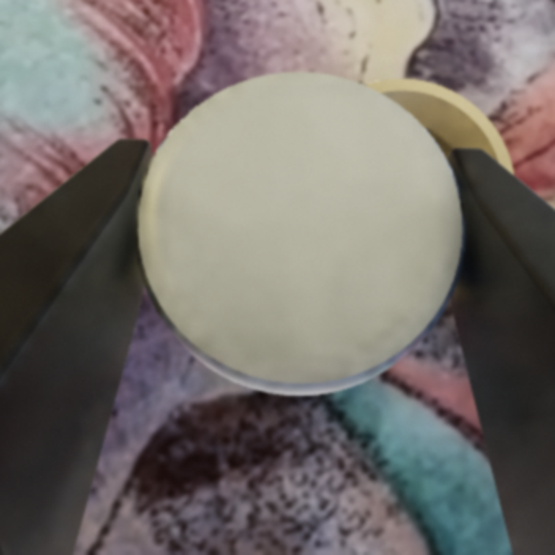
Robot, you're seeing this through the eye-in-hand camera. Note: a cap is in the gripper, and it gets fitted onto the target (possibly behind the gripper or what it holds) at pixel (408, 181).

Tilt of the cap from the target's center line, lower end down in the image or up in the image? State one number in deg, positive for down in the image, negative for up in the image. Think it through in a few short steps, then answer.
Lower end at (299, 234)
10 mm back along its center line: (302, 209)
If it were straight, that would be at (305, 220)
The difference has a component of 10.3 px up in the image
At about 8.58 px/mm, that's 10.3 / 8.58 = 1.2 mm
Its rear end leans asin(1.2 / 10) = 7° that way, so its lower end points down in the image
So: 7
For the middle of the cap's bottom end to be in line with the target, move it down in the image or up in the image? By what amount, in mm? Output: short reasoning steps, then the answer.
Lower end at (299, 234), target at (408, 181)
Gap along the axis ≈ 16.2 mm
Pushed straight on, it lands at (292, 251)
Its miss has a component of 72.1 px down in the image
Scale that way ≈ 6.54 px/mm
Offset = 72.1 / 6.54 = 11.0 mm
So: Up, 11.0 mm
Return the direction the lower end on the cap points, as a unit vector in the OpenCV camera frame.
[-0.04, 0.38, 0.92]
